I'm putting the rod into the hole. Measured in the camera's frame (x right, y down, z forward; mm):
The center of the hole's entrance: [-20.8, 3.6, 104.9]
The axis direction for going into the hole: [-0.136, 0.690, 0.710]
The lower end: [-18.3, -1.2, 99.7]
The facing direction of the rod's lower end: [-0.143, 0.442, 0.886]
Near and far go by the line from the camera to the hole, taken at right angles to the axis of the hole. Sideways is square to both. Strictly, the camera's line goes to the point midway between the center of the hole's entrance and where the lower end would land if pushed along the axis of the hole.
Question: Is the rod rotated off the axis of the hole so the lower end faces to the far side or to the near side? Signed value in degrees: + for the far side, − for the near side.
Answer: +17.4

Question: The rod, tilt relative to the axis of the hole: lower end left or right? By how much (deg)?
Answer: Right, 1.5°

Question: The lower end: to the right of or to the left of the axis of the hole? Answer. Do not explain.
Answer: Right
